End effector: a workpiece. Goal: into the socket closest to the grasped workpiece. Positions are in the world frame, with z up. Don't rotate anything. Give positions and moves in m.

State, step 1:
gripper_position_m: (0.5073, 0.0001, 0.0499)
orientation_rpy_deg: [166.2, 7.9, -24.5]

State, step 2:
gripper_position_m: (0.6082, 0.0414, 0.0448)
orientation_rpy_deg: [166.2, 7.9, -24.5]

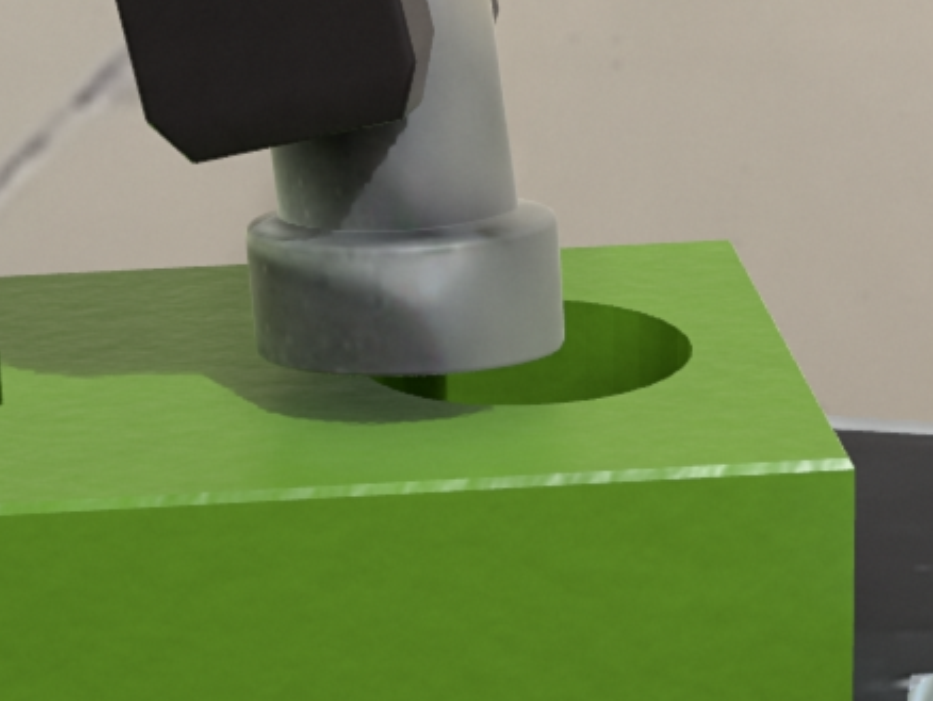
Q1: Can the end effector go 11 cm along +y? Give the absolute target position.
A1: (0.6082, 0.1514, 0.0448)
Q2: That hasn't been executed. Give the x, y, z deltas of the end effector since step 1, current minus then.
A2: (0.1009, 0.0413, -0.0051)
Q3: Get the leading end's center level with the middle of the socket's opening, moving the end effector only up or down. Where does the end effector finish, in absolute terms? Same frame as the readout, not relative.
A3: (0.6082, 0.0414, 0.0420)
